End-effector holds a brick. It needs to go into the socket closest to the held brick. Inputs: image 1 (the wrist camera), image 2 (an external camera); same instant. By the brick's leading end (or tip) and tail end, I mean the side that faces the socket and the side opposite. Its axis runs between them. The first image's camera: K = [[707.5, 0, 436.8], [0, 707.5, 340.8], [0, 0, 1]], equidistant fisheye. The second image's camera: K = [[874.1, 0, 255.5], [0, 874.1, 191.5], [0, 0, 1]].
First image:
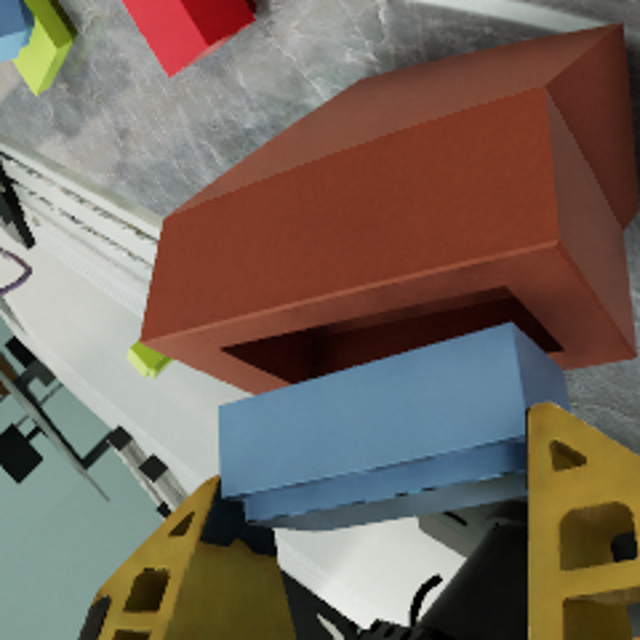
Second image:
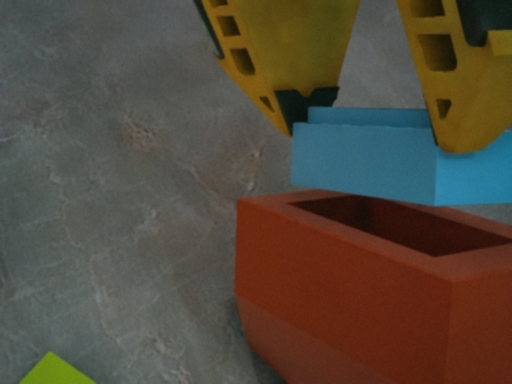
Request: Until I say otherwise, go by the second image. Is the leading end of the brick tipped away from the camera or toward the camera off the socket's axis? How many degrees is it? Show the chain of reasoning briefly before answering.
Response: If it were straight, the brick would be seen about 78° from end-on
It's seen about 85° from end-on
Its tail end leans 85 - 78 = 7° away from the camera, so its leading end points toward the camera
Answer: toward, 7 degrees
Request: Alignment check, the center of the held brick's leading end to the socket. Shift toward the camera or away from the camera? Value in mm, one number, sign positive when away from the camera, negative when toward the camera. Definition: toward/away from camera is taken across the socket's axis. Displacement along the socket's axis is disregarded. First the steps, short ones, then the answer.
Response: The second image: leading end at (397, 193), socket at (394, 221)
The first image: leading end at (389, 388), socket at (388, 349)
Let g be the gap along the axis, d the offset away from the second image's camera, and s the offset to the right in the second image
s ≈ 0.1 mm
In the second image it looks 8.1 mm out along the axis: 0.97 g + 0.24 d = 8.1
In the first image it looks 0.6 mm across the axis (right is positive): 0.98 d - 0.2 s = 0.6
Solving: g = 8.2 mm, d = 0.6 mm
Answer: -0.6
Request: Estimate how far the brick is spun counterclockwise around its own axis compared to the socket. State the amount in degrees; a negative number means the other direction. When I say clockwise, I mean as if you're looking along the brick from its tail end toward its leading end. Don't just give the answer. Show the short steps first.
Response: Across its leading end, its midline runs from (354, 194) to (437, 191)
Matched to the socket, that would run from (355, 194) to (436, 191)
So it's rolled about 2° clockwise
Answer: -2
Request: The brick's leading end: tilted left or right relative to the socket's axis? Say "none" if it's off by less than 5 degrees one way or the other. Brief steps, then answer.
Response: Leading end at (397, 193)
20 mm back along its center line: (400, 123)
If it were straight, that would be at (402, 124)
The difference has a component of 1.8 px left
At about 3.55 px/mm, that's 1.8 / 3.55 = 0.5 mm
Its tail end leans asin(0.5 / 20) = 1° that way, so its leading end points right
Answer: none
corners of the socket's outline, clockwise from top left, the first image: (217, 348), (505, 285), (565, 350), (309, 393)
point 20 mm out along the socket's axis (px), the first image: (384, 445)
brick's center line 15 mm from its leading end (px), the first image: (397, 461)
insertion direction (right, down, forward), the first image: [0.01, -0.92, 0.38]
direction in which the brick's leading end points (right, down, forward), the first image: [-0.12, -0.92, 0.37]
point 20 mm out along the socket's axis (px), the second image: (399, 153)
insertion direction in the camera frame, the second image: [-0.04, 0.98, 0.22]
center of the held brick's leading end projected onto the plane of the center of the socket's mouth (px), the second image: (395, 220)
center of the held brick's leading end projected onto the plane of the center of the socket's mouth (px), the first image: (390, 350)
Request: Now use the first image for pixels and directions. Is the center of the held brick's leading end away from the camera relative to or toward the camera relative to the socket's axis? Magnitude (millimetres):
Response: away, 0.3 mm
